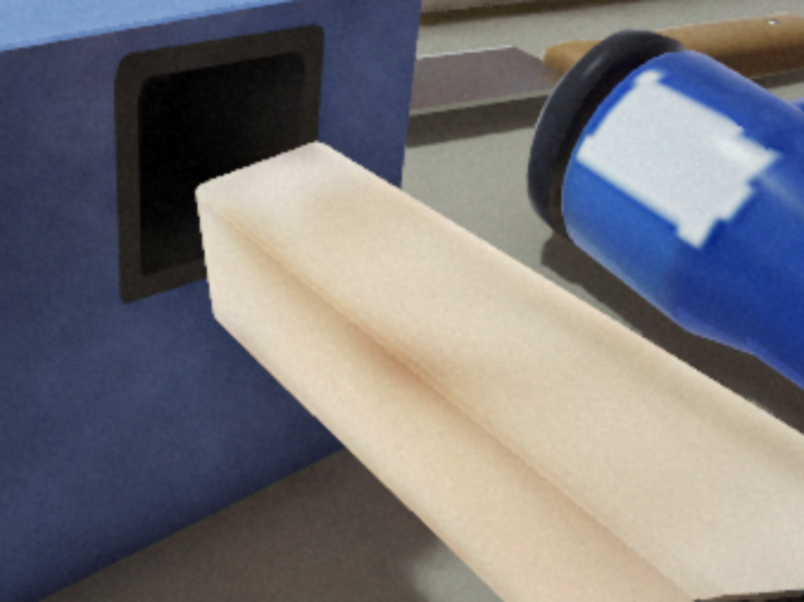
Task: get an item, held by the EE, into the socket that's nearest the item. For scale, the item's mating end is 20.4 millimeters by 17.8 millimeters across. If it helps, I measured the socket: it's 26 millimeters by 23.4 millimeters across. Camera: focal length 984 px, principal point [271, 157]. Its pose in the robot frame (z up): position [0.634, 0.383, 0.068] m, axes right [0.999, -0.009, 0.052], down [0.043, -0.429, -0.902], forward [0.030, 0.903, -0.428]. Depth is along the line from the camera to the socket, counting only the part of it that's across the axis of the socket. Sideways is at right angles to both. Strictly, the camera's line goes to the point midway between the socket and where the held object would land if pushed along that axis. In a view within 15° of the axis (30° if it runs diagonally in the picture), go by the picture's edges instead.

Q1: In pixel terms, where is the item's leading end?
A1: [264, 226]

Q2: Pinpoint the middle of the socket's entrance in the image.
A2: [224, 161]

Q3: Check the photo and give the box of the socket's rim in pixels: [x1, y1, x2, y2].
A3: [137, 45, 305, 280]

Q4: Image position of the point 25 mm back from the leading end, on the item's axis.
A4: [394, 334]

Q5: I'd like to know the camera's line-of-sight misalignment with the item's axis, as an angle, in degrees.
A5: 43.9

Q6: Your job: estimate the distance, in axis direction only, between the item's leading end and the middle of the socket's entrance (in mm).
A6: 6

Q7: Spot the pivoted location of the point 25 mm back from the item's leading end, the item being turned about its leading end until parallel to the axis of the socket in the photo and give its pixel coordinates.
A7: [405, 330]

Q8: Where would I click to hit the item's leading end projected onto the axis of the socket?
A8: [253, 182]

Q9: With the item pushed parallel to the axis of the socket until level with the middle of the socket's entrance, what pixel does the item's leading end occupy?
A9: [234, 205]

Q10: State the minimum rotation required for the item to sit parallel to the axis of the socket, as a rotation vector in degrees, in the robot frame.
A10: [0, 0, 3]

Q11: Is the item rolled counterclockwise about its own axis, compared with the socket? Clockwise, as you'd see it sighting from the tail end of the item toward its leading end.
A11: yes

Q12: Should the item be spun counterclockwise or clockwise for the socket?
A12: Clockwise

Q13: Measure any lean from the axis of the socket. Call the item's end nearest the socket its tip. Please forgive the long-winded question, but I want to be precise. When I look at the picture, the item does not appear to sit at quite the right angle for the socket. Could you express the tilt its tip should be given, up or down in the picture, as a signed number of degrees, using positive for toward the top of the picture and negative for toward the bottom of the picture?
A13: -2.3°

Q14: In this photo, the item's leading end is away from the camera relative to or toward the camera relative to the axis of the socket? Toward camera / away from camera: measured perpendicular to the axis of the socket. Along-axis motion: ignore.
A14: away

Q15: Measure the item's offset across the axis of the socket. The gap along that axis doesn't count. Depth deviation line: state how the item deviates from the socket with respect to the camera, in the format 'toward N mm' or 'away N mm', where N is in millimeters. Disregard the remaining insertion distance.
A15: away 6 mm

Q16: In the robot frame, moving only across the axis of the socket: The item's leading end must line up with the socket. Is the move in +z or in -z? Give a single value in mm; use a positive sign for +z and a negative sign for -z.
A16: 7

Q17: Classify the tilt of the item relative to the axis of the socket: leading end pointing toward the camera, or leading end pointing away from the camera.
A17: away

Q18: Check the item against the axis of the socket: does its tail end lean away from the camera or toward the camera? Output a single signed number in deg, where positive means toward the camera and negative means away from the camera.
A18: 2.3

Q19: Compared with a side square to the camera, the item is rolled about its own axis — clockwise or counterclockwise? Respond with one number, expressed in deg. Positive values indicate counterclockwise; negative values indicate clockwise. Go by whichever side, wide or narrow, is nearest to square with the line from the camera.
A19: -35.3

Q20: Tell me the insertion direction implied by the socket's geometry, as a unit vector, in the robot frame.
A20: [-0.58, 0.81, 0.00]

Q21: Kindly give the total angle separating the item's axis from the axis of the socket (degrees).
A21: 3.3
